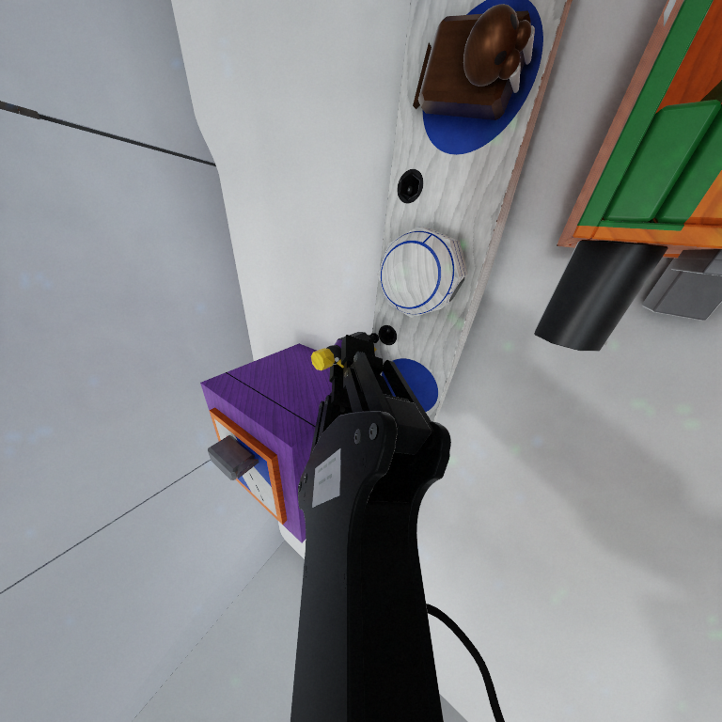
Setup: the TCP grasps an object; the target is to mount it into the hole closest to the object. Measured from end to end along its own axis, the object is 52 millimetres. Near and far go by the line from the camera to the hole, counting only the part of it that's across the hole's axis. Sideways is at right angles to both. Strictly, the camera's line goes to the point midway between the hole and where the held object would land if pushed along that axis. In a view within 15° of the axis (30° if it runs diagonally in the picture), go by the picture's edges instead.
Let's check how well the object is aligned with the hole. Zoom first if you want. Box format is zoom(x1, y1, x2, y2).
zoom(330, 290, 430, 390)
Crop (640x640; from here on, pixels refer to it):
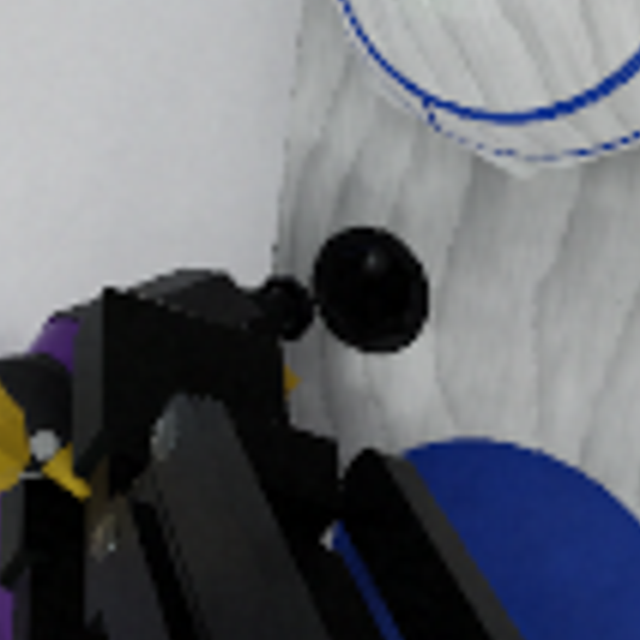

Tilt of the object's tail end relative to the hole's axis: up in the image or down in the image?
up

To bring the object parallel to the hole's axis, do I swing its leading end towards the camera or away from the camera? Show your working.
Leading end at (297, 302)
30 mm back along its center line: (100, 383)
If it were straight, that would be at (129, 394)
The difference has a component of 21.8 px away from the camera
At about 7.95 px/mm, that's 21.8 / 7.95 = 2.7 mm
Its tail end leans asin(2.7 / 30) = 5° that way, so its leading end points towards the camera
Final answer: away

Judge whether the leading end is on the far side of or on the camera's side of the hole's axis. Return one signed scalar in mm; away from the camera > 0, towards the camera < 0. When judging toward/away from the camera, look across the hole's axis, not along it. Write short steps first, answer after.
Leading end at (297, 302), hole at (369, 291)
Gap along the axis ≈ 1.3 mm
Pushed straight in, it lands at (303, 299)
Its miss has a component of 61.3 px away from the camera
Scale that way ≈ 7.94 px/mm
Offset = 61.3 / 7.94 = 7.7 mm
Final answer: 7.7

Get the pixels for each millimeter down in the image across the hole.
9.6

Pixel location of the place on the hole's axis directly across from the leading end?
(363, 294)

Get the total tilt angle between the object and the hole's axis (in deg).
7°
